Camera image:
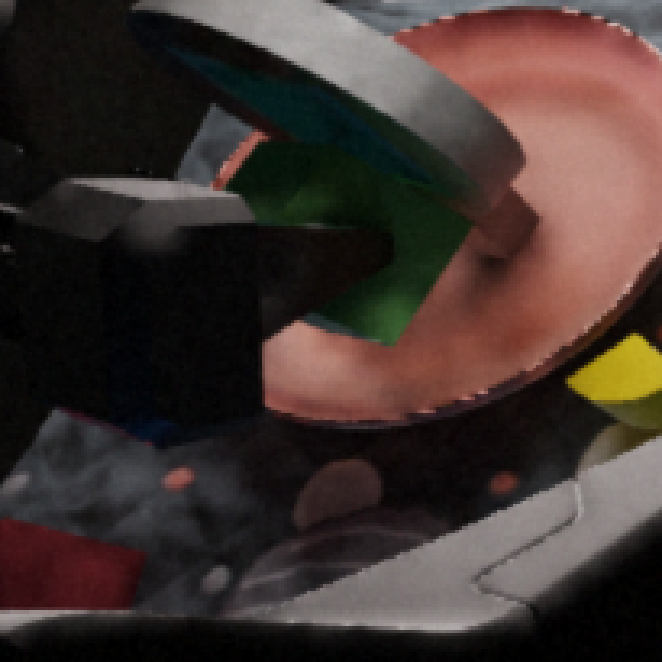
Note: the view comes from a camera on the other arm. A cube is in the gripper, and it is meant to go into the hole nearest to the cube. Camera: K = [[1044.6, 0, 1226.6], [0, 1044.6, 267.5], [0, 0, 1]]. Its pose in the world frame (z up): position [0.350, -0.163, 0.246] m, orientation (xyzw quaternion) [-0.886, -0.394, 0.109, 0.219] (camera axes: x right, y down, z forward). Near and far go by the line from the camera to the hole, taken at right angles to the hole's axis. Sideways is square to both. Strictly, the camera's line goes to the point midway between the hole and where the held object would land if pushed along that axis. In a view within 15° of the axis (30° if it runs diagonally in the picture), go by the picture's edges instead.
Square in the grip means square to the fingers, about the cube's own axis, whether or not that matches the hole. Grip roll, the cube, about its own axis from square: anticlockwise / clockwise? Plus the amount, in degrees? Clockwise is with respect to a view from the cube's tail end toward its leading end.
10 deg anticlockwise
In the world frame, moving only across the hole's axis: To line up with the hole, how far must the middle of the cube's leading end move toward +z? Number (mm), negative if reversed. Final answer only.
20
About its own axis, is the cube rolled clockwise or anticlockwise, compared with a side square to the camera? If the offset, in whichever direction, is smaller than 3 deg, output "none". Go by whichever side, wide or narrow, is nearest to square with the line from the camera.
clockwise
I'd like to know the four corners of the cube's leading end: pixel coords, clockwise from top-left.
[259, 138], [332, 144], [476, 222], [403, 213]
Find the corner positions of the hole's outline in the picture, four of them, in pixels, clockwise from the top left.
[194, 62], [323, 98], [434, 186], [318, 152]
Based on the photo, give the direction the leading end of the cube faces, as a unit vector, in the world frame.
[-0.52, 0.85, 0.06]
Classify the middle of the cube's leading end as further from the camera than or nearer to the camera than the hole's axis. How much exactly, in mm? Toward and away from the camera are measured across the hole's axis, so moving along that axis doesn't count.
Unclear from this view: somewhere between 7 mm nearer and 12 mm further. A closer look or another angle would help.
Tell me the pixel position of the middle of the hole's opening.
[320, 127]
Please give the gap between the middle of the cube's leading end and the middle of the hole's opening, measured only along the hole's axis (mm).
7
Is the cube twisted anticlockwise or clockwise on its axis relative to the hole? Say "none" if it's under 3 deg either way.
anticlockwise
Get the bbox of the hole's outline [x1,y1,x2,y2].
[194, 62, 434, 186]
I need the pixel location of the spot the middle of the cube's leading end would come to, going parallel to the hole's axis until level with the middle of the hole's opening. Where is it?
[383, 166]
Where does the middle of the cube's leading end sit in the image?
[370, 181]
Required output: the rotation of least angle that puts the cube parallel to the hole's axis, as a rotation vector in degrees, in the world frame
[-3, -2, -1]
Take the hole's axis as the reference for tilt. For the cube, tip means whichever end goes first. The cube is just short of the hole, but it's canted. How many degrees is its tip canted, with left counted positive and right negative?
+3°
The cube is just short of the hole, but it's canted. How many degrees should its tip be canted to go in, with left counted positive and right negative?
-3°
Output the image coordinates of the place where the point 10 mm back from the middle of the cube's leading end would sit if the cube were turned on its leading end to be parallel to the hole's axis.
[351, 205]
